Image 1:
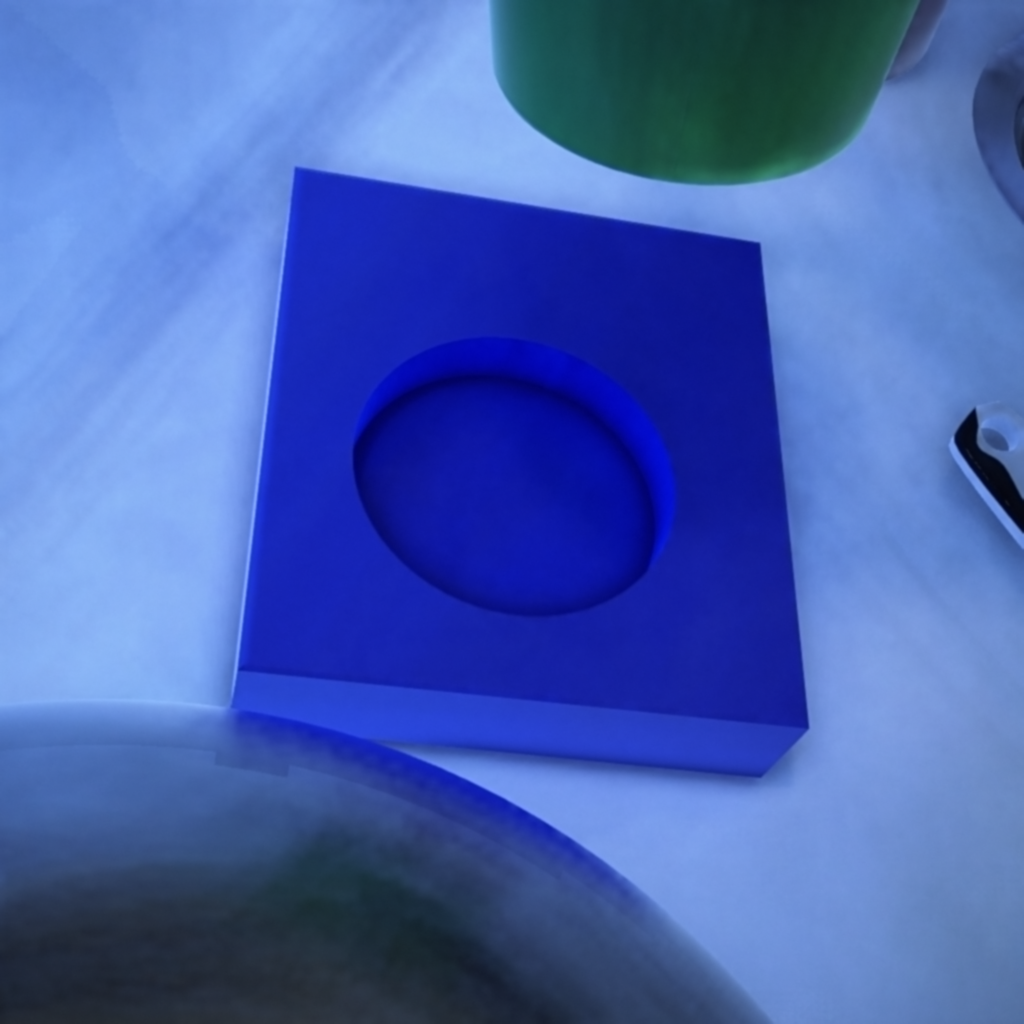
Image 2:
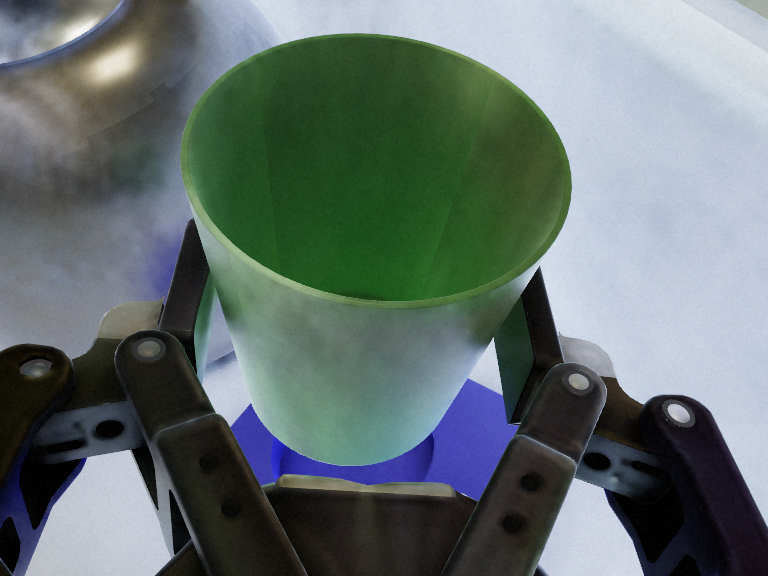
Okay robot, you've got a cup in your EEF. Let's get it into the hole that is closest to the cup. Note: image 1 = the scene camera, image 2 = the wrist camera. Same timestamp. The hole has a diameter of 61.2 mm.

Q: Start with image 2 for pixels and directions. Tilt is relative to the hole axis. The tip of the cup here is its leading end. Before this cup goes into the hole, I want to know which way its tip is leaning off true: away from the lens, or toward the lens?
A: Away from the lens
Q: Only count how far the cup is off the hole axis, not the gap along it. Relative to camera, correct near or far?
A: Far
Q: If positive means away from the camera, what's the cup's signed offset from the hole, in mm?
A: -21.8 mm
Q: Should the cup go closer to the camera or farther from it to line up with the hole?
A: Farther
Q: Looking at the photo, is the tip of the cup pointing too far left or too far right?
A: It's pointing too far left.
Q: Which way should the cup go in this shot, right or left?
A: It should go left.
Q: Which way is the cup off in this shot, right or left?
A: It's off to the right.
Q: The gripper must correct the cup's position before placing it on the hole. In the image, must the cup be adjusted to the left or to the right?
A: To the left
